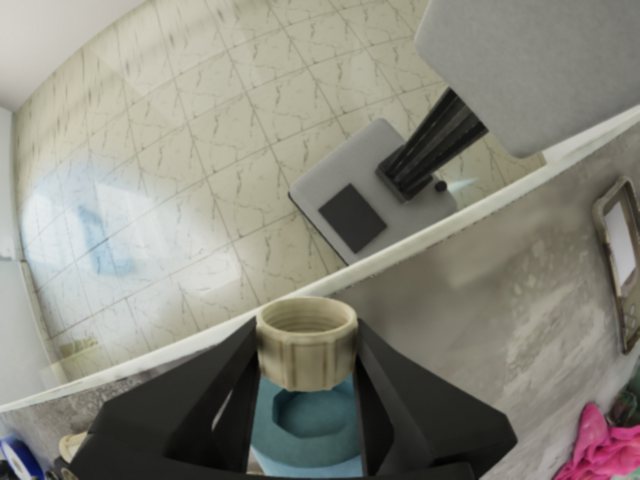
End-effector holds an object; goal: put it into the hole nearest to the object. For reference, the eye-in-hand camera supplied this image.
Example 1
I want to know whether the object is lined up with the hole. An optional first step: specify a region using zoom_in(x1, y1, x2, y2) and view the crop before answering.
zoom_in(220, 240, 460, 480)
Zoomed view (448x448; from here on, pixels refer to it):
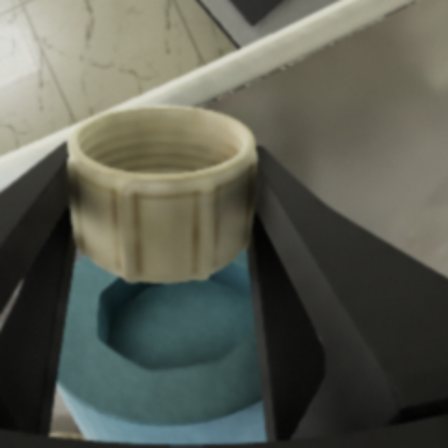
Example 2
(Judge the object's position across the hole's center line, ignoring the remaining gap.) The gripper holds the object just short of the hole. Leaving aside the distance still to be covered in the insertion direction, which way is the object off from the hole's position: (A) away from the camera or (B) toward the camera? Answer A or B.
B
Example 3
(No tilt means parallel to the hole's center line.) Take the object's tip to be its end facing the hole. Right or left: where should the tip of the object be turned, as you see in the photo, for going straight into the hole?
right
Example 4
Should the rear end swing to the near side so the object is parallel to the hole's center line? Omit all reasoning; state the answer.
Yes
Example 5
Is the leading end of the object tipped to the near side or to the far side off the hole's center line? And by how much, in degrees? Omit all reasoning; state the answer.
Near side, 5 degrees
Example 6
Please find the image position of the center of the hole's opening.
(177, 305)
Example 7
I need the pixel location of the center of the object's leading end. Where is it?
(162, 237)
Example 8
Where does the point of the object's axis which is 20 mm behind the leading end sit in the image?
(161, 157)
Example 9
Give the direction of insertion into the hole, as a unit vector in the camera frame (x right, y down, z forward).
[0.14, 0.96, 0.25]
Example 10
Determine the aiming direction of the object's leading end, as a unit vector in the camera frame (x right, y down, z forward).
[0.00, 0.99, 0.15]
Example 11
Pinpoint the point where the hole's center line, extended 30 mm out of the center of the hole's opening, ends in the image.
(157, 216)
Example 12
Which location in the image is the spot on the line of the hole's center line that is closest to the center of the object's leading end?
(159, 228)
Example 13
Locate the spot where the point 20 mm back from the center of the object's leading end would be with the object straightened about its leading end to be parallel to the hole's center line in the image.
(147, 163)
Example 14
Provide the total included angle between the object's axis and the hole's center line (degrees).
10 degrees
